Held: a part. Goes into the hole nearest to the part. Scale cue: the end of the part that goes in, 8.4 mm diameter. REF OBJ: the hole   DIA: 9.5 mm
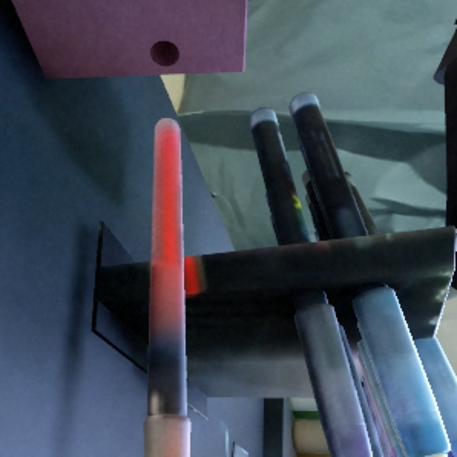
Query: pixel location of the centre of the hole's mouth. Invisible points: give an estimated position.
(164, 53)

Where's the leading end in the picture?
(167, 124)

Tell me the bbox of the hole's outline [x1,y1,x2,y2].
[150, 40, 179, 66]

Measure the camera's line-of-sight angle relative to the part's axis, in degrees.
47

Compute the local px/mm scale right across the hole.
3.2

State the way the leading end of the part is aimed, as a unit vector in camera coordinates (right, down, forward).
[0.00, -0.95, 0.32]

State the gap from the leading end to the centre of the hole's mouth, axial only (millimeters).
25.3

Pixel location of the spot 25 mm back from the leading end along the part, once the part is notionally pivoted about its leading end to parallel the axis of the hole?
(161, 194)

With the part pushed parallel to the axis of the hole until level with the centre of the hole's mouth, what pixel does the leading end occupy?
(173, 61)

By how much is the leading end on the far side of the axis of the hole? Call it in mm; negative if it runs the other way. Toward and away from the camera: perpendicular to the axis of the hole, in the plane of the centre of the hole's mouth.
2.3

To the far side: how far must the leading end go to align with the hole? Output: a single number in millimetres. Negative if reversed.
-2.3

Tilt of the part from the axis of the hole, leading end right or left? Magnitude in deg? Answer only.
4 degrees left

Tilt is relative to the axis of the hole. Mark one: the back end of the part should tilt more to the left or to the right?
left

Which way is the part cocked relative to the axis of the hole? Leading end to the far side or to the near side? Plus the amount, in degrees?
1 degree to the far side

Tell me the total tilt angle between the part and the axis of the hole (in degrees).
4
